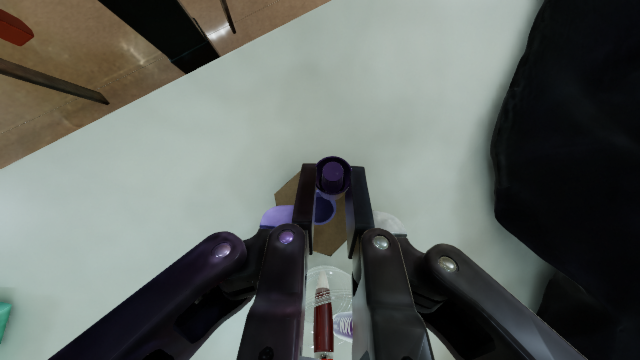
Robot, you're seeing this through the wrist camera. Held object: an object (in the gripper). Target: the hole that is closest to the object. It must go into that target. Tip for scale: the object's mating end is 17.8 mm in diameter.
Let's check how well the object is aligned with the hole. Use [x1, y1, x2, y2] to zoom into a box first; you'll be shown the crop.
[280, 120, 390, 230]
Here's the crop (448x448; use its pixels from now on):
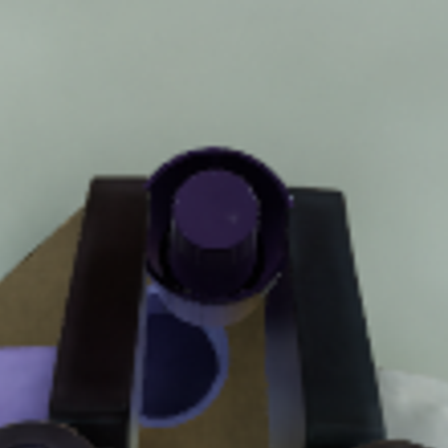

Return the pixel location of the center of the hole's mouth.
(157, 354)

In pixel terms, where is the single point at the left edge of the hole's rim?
(95, 355)

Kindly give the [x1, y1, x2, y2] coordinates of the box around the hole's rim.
[95, 293, 220, 418]

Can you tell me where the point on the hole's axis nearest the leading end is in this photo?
(152, 339)

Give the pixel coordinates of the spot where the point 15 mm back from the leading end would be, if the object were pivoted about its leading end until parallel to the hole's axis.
(212, 243)

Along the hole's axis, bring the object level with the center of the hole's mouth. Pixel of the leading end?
(209, 294)

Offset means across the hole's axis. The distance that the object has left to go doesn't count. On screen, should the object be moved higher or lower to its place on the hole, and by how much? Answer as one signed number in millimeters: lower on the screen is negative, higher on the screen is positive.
-9 mm

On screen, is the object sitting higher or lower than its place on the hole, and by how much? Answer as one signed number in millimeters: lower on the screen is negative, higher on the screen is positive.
+9 mm
